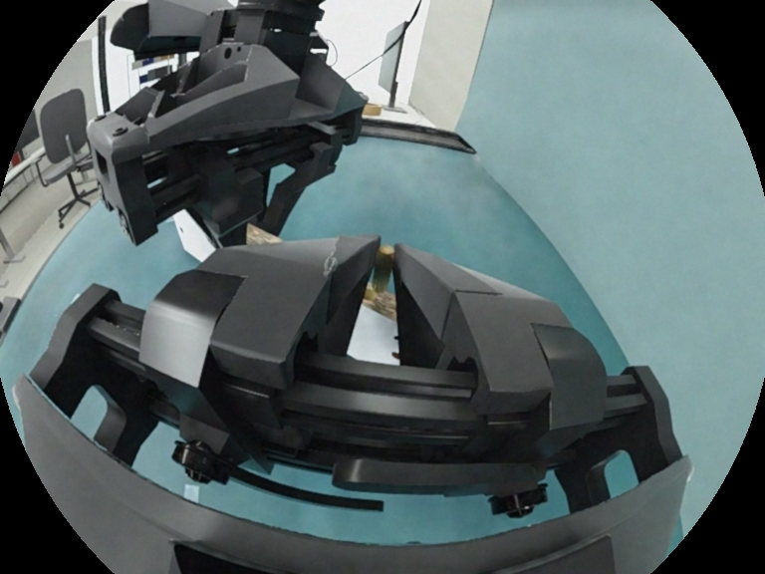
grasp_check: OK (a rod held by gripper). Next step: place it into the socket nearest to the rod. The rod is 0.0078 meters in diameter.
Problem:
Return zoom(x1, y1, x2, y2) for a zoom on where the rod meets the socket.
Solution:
zoom(310, 230, 410, 330)
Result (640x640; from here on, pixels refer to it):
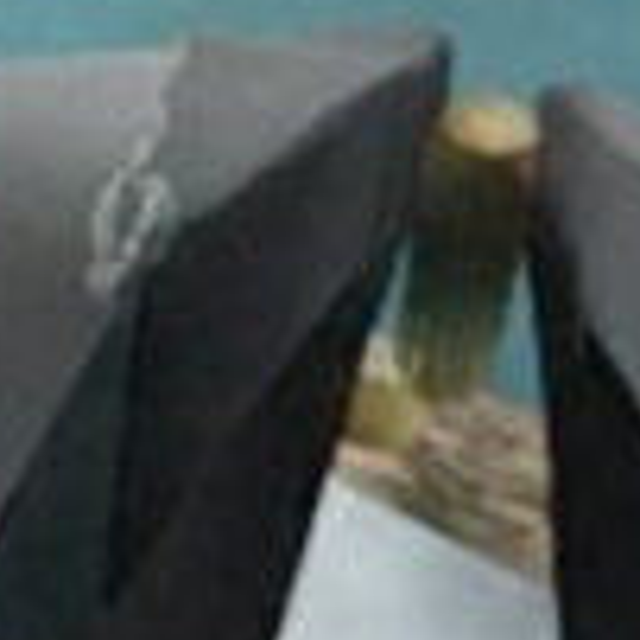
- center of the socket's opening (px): [370, 413]
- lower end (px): [439, 380]
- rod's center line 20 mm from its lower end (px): [480, 176]
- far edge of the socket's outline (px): [378, 375]
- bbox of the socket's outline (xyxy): [319, 374, 421, 452]
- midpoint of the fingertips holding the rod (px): [492, 110]
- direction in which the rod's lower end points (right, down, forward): [-0.15, 0.68, 0.72]
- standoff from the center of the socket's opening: 7 mm
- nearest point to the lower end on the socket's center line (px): [382, 351]
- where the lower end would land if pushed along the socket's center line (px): [426, 441]

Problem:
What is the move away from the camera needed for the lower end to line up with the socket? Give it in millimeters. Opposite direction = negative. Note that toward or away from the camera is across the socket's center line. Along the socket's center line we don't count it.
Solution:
+2

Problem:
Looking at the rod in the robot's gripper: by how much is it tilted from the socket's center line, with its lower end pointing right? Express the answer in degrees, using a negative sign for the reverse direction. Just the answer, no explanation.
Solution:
+1

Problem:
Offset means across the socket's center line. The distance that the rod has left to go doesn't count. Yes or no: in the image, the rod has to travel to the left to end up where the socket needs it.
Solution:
Yes

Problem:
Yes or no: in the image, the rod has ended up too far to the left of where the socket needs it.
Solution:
No
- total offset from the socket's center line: 5 mm
